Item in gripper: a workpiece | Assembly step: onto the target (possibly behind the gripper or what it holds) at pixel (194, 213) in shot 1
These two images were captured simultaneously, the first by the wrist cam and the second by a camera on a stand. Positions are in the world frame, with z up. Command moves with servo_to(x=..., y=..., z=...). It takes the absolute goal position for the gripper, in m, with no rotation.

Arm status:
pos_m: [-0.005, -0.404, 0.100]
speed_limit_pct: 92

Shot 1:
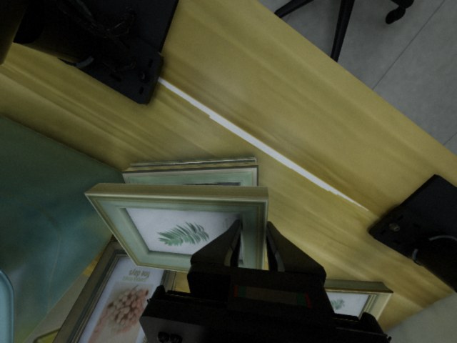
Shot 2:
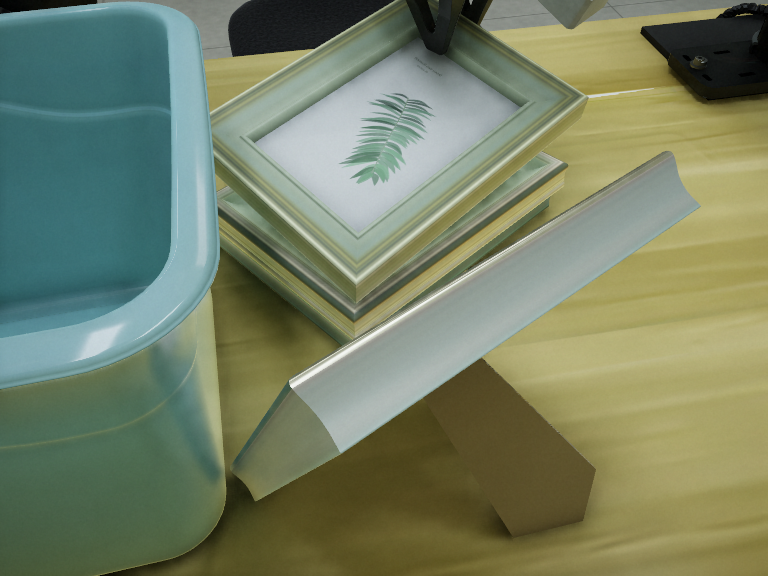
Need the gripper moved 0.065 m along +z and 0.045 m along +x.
servo_to(x=0.040, y=-0.404, z=0.165)
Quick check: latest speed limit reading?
92%
